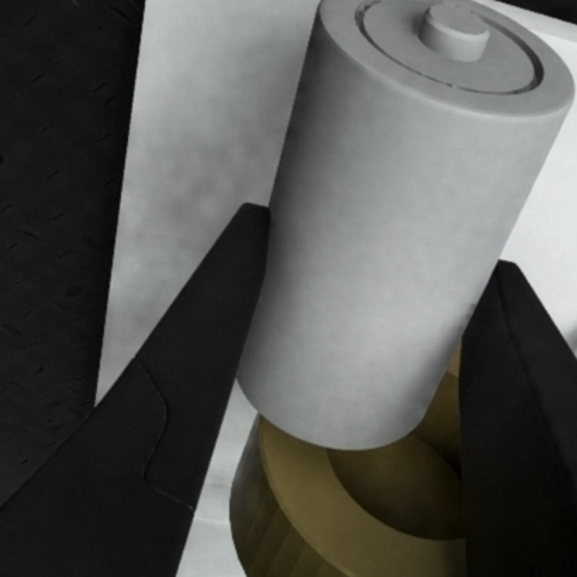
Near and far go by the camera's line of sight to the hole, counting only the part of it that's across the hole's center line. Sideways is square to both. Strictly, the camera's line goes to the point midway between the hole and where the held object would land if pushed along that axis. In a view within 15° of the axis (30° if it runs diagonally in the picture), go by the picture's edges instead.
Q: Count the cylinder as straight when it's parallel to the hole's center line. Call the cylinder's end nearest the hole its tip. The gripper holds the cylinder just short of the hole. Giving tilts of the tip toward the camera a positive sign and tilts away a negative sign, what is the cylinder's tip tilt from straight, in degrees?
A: +7°
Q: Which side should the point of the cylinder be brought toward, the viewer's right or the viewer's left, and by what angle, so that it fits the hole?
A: The viewer's left, 4°
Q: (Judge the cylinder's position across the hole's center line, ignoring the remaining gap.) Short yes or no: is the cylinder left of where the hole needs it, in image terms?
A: Yes
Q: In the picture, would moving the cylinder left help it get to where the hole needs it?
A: No
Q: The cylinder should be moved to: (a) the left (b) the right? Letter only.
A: b
